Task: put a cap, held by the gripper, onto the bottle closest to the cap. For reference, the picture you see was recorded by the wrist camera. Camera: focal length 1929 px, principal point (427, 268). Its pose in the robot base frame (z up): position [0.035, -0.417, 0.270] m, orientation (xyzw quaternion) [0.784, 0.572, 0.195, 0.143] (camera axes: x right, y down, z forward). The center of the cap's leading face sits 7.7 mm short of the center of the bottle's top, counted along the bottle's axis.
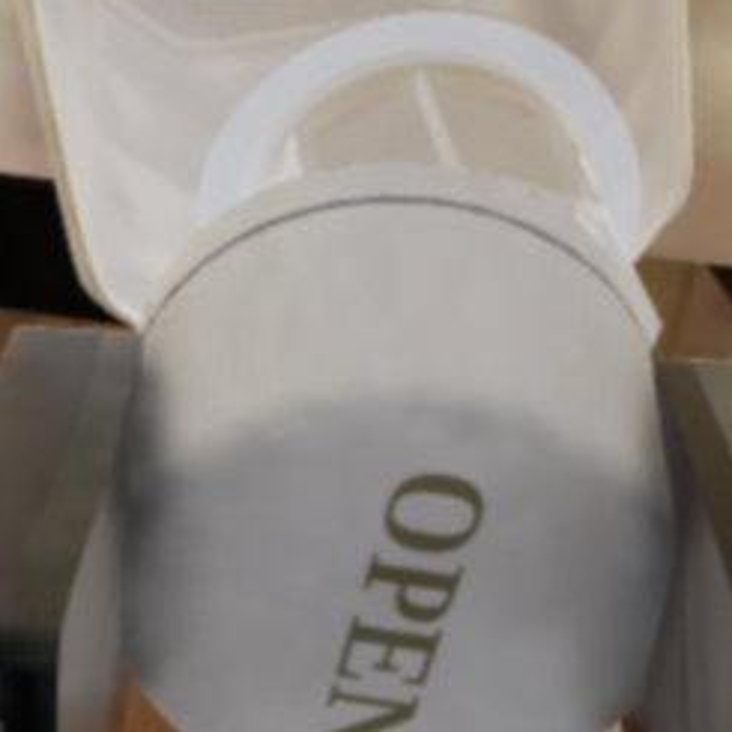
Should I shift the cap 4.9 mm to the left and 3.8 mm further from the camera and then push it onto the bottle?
Not yet. That move goes the wrong way. Tilt the cap's back end 8° to the right and 4° nearer to the camera, pivoting on its leading end. Move the cap 4.9 mm to the right and 3.8 mm further from the camera. Then push it straight on.
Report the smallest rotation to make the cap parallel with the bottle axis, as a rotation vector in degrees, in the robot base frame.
[-8, -4, 0]
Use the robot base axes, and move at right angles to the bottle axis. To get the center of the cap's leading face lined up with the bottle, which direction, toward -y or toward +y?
+y
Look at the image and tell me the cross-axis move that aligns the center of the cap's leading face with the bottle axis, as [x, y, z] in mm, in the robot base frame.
[4.0, 4.8, 0.0]
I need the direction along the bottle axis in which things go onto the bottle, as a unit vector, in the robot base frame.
[0.00, 0.00, -1.00]
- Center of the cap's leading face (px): (392, 380)
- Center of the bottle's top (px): (464, 348)
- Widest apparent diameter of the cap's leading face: 517 px
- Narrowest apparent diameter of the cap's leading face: 412 px
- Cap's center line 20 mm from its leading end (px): (395, 610)
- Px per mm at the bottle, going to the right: 15.4
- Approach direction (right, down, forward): [-0.14, -0.45, 0.88]
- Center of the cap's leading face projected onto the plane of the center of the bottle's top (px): (377, 320)
